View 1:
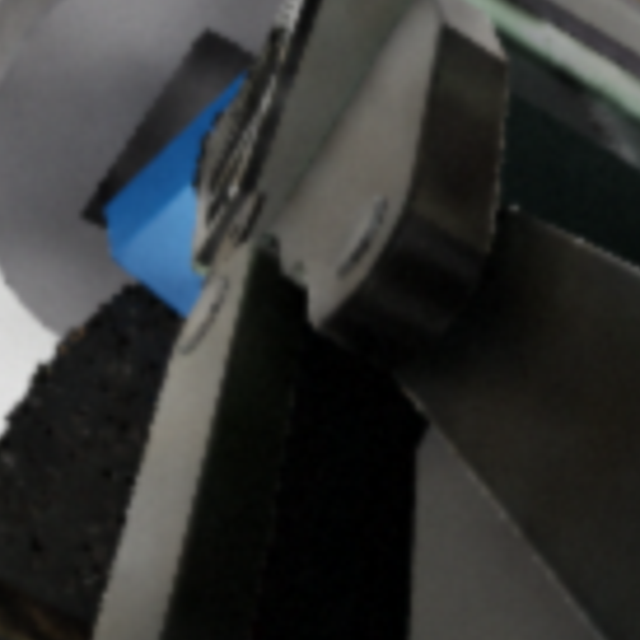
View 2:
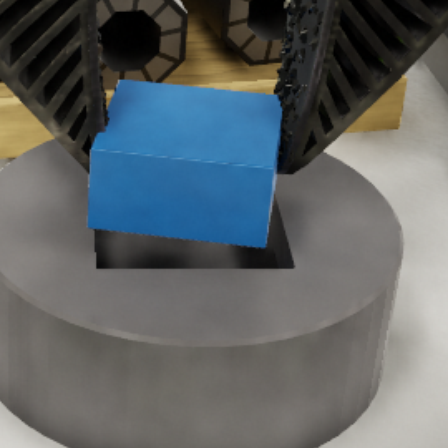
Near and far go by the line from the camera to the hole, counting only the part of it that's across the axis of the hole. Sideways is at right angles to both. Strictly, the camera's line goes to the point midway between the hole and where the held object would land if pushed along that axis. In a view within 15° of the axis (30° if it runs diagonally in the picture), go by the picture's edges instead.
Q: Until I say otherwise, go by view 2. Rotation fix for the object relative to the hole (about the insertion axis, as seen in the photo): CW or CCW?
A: CCW

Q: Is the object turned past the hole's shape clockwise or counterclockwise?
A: clockwise

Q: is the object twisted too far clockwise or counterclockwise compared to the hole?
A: clockwise

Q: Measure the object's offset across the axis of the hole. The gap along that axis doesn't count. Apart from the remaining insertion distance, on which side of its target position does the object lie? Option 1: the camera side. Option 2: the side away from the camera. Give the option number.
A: 1

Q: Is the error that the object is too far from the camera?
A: No

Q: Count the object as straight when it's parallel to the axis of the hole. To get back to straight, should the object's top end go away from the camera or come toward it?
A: Toward

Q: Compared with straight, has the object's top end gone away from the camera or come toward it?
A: Away
